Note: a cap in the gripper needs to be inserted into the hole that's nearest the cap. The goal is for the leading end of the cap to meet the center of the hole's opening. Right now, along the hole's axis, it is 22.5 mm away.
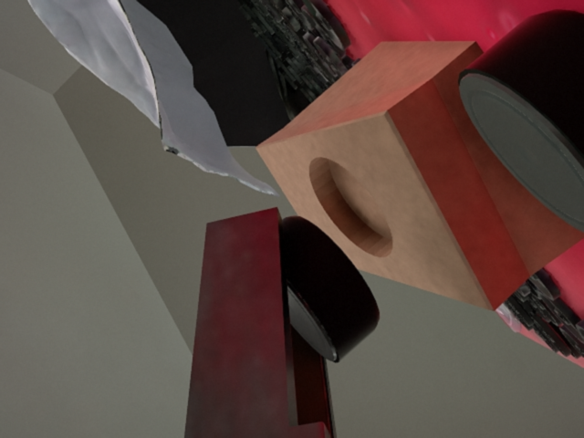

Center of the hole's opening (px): (348, 208)
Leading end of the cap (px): (331, 270)
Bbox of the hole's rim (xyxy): [309, 157, 392, 257]
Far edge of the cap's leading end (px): (317, 278)
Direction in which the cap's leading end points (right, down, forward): [0.77, -0.58, 0.27]
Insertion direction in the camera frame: [0.77, -0.58, 0.27]
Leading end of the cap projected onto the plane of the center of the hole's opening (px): (396, 217)

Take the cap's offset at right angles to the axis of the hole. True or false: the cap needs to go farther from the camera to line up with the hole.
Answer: True
